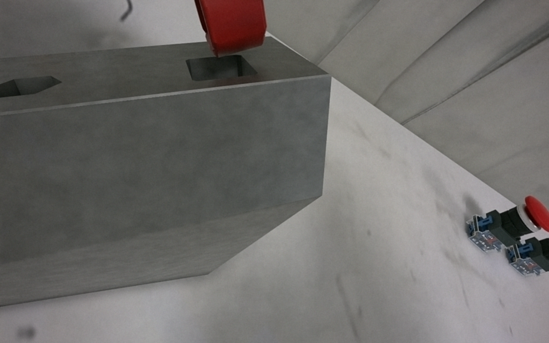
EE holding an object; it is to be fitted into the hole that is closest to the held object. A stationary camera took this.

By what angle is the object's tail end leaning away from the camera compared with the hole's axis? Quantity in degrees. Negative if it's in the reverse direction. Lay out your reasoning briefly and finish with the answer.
Leading end at (236, 46)
10 mm back along its center line: (228, 12)
If it were straight, that would be at (233, 10)
The difference has a component of 0.7 px toward the camera
At about 0.49 px/mm, that's 0.7 / 0.49 = 1.4 mm
Its tail end leans asin(1.4 / 10) = 8° that way, so its leading end points away from the camera
Answer: -8

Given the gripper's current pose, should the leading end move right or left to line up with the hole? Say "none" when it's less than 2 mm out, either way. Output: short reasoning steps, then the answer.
Leading end at (236, 46), hole at (219, 66)
Gap along the axis ≈ 5.4 mm
Pushed straight in, it lands at (238, 64)
Its miss has a component of 18.8 px right
Scale that way ≈ 3.2 px/mm
Offset = 18.8 / 3.2 = 5.9 mm
Answer: left

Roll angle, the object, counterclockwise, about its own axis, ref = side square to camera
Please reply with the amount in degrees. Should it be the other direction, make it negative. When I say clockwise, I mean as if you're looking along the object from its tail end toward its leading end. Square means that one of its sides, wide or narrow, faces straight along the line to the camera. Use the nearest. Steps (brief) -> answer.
Across its leading end, its midline runs from (211, 53) to (261, 39)
Square to the camera, that would run from (211, 51) to (262, 40)
So it's rolled about 9° counterclockwise
Answer: 9

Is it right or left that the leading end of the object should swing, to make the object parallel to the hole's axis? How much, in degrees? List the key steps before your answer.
Leading end at (236, 46)
10 mm back along its center line: (228, 12)
If it were straight, that would be at (233, 10)
The difference has a component of 5.2 px left
At about 3.48 px/mm, that's 5.2 / 3.48 = 1.5 mm
Its tail end leans asin(1.5 / 10) = 9° that way, so its leading end points right
Answer: left, 9°

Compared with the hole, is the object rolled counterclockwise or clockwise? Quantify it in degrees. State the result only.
0°
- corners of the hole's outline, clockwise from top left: (185, 59), (240, 54), (259, 74), (192, 81)
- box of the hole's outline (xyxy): [185, 54, 259, 81]
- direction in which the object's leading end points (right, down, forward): [0.14, 0.72, 0.67]
